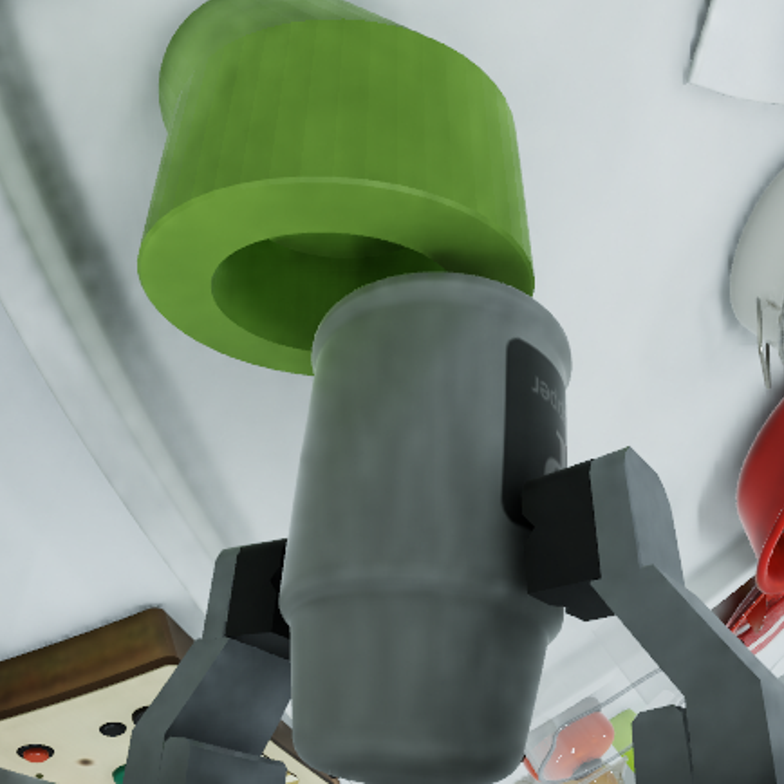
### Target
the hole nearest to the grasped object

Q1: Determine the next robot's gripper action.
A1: Tilt the grasped object's tail end 6° right and 16° away from the camera, pivoting on its leading end. Shift the grasped object 20 mm left and 1 mm away from the camera. Then guide it straight in.
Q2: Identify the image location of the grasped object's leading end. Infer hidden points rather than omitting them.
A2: (441, 362)
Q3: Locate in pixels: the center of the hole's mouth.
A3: (334, 301)
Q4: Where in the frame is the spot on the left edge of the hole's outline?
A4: (212, 296)
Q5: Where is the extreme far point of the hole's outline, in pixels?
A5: (339, 353)
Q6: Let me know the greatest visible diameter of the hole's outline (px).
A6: 248 px
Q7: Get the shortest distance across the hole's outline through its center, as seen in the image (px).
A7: 119 px
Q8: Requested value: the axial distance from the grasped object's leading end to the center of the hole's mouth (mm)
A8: 13 mm
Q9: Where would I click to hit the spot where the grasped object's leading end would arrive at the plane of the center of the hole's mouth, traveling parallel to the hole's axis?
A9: (439, 299)
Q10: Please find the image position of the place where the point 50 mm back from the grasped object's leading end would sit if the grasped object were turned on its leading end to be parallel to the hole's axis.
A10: (448, 645)
